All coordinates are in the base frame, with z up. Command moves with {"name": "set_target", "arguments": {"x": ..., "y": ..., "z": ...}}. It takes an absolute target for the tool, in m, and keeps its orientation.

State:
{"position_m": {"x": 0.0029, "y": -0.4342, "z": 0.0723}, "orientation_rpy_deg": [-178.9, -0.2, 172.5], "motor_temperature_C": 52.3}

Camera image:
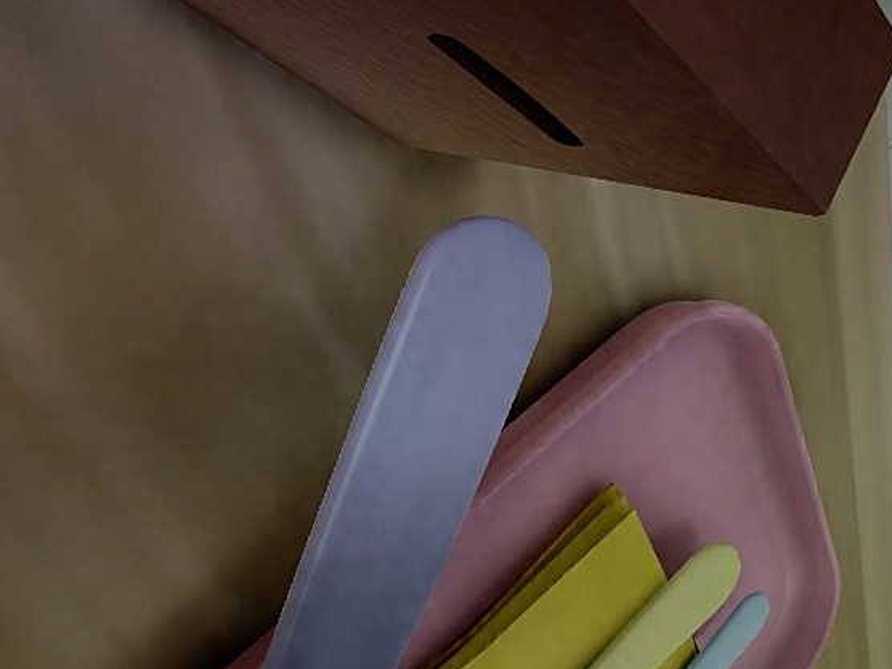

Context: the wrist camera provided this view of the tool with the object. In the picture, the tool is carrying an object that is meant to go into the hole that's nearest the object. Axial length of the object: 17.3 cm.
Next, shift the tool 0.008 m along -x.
{"name": "set_target", "arguments": {"x": -0.0051, "y": -0.4342, "z": 0.0723}}
